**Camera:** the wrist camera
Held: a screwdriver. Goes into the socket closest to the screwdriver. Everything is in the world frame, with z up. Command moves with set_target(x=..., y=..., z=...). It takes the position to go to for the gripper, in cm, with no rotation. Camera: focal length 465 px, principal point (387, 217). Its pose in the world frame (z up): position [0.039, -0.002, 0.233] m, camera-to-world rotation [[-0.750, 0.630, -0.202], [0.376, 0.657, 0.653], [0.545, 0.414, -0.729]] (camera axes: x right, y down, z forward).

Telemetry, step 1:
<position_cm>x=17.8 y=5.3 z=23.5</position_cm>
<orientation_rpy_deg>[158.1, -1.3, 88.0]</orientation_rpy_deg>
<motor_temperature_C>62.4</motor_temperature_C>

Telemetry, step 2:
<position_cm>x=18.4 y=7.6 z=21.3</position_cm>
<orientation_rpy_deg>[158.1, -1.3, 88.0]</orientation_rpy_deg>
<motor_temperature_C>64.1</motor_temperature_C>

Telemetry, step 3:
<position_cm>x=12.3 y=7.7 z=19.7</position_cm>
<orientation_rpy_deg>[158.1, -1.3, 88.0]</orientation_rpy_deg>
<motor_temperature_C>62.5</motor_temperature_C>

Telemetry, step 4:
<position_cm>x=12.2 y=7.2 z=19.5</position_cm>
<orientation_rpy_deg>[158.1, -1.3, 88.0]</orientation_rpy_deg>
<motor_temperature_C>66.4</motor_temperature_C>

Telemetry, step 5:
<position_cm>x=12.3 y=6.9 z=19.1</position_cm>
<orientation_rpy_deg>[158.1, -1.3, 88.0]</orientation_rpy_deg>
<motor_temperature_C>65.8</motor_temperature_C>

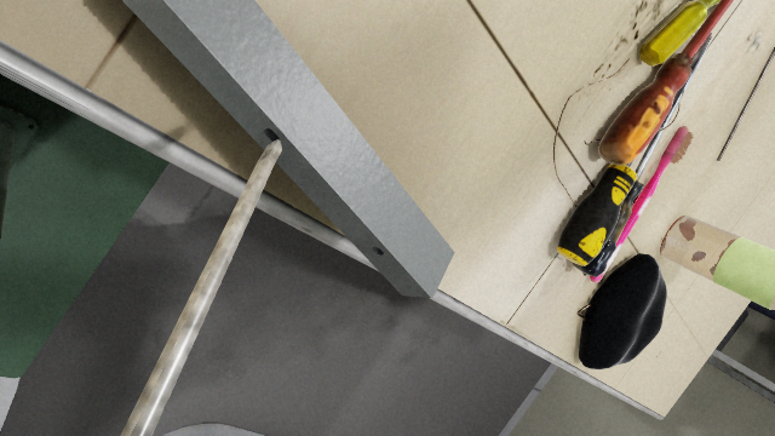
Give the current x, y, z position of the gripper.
x=12.3 y=6.9 z=19.1
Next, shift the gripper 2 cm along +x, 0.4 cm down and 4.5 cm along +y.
set_target(x=14.3, y=11.4, z=18.7)
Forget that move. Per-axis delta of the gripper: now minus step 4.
x=0.1 y=-0.3 z=-0.4
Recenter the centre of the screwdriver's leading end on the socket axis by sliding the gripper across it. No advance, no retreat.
set_target(x=12.7, y=7.1, z=18.3)
